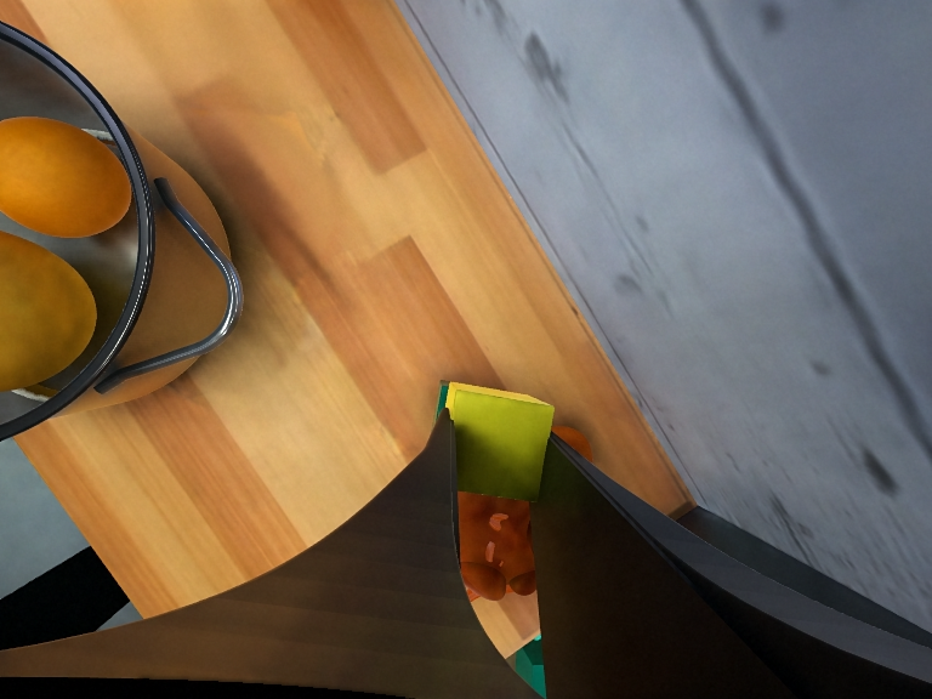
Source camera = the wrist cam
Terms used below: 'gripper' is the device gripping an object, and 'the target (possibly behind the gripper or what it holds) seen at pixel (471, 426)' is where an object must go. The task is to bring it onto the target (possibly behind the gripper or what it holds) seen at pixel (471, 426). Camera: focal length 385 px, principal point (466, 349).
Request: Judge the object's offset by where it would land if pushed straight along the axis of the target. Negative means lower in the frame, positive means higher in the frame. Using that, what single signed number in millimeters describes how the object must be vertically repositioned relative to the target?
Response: -3.8 mm
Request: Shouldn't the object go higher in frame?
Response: No
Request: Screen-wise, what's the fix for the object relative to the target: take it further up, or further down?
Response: Take it further down on the screen.
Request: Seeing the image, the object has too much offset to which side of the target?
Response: The right
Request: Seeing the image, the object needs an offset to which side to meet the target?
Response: The left
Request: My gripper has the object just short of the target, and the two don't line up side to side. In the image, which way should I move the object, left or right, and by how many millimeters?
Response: Left, 2.1 mm
